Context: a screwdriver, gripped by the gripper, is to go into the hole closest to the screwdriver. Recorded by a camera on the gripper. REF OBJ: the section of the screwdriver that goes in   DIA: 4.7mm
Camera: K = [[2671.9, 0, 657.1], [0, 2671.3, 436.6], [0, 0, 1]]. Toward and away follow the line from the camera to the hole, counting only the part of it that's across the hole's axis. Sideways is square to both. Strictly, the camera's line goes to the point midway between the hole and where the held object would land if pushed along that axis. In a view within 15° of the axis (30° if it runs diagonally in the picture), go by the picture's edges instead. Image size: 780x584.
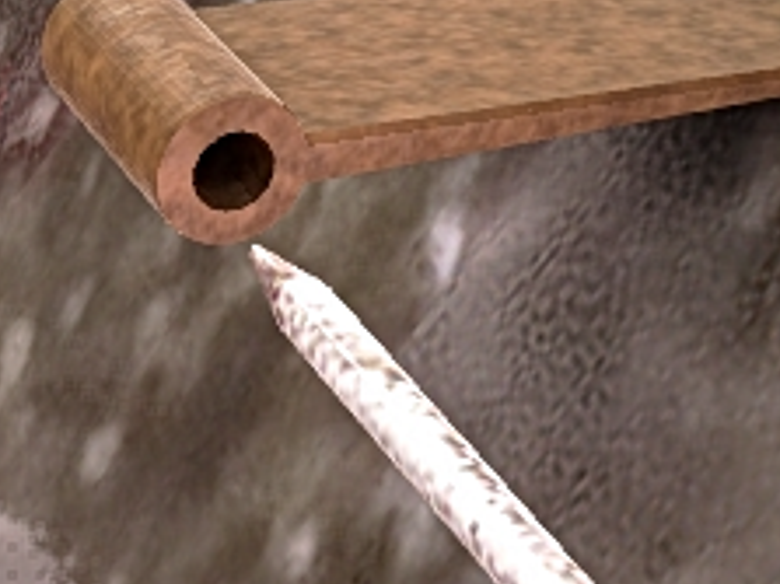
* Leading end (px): (256, 252)
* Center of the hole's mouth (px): (234, 171)
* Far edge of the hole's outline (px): (258, 199)
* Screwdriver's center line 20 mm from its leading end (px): (366, 381)
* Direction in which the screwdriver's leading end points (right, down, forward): [-0.51, -0.52, 0.69]
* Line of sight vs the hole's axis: 36°
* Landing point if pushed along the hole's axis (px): (195, 183)
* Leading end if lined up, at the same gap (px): (295, 239)
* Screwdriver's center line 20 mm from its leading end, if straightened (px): (366, 377)
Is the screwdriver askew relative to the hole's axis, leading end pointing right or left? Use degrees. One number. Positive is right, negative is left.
1
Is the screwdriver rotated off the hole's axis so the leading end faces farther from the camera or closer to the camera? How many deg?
1° closer
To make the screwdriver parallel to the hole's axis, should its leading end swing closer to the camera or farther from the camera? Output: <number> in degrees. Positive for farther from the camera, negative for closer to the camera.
1
